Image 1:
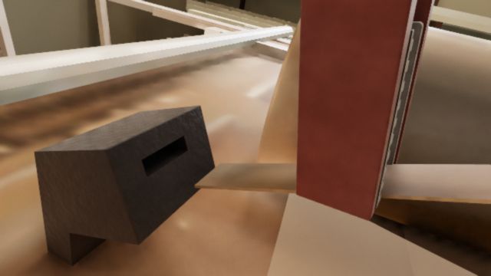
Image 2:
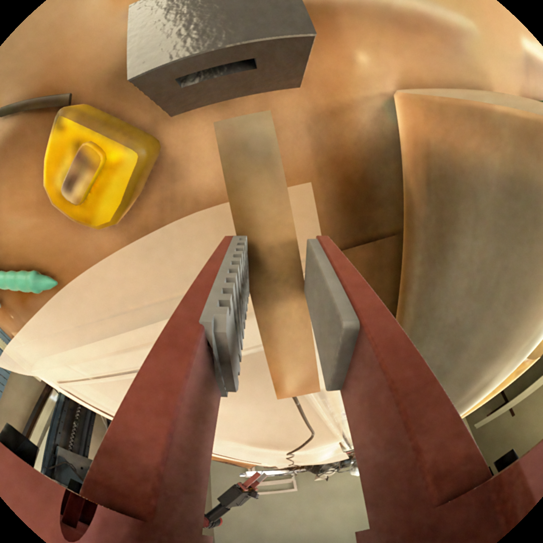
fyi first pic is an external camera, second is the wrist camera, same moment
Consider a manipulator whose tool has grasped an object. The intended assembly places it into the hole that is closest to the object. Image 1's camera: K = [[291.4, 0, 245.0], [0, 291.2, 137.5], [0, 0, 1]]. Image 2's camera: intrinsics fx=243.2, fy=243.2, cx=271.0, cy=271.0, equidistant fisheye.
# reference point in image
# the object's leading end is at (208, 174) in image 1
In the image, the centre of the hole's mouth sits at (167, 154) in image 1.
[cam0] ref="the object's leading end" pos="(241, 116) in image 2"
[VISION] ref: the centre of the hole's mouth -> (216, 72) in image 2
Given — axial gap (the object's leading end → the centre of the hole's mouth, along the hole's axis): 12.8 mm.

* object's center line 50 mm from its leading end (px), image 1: (355, 178)
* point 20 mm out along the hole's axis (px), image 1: (213, 154)
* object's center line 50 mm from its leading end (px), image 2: (273, 269)
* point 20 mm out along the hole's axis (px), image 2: (228, 129)
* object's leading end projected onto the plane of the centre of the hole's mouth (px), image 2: (234, 83)
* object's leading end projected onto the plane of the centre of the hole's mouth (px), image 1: (180, 173)

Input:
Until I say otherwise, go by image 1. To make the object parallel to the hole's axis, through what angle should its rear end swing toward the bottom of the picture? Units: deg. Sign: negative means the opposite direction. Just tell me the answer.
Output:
-0.1

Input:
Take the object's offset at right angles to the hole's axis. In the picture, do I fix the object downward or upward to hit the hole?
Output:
Fix it upward in the picture.

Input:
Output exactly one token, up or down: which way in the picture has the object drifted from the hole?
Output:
down

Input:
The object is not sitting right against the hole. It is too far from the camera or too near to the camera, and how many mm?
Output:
Too far from the camera, by 8 mm.

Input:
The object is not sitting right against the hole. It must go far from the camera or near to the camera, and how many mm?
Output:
Near to the camera, by 8 mm.
